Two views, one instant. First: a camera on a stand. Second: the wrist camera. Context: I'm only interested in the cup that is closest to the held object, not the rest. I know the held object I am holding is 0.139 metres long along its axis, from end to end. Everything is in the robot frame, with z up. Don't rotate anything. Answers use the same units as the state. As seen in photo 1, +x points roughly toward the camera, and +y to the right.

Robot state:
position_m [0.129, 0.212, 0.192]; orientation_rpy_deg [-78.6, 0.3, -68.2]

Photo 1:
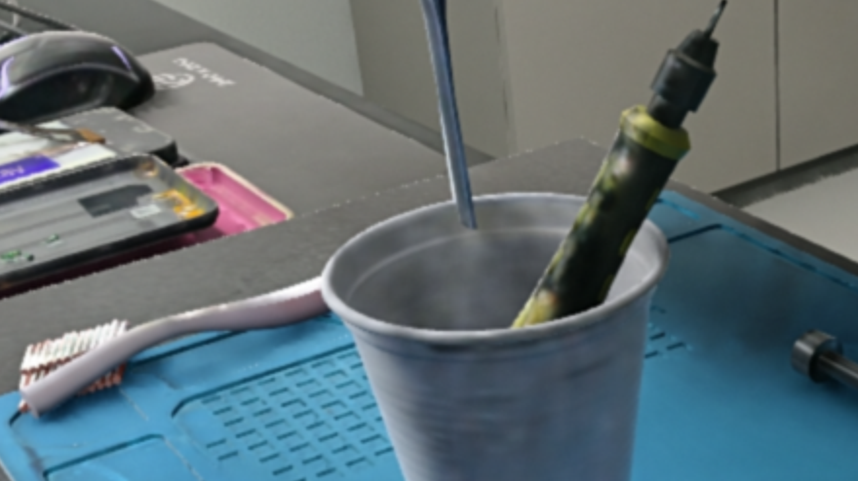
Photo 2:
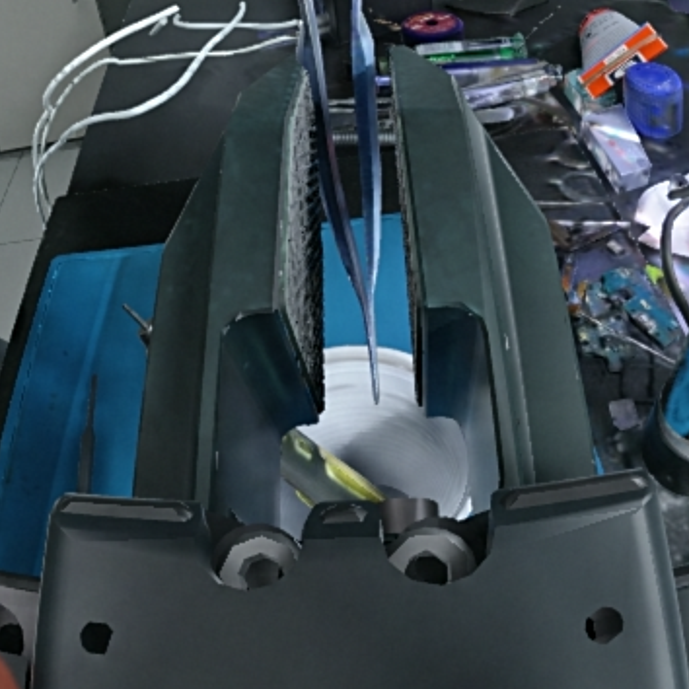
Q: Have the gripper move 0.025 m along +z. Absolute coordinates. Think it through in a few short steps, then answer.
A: Now at [0.129, 0.212, 0.192]
Move by [0.000, 0.000, 0.025]
x: 0.129 + 0.000 = 0.129
y: 0.212 + 0.000 = 0.212
z: 0.192 + 0.025 = 0.217
Answer: [0.129, 0.212, 0.217]
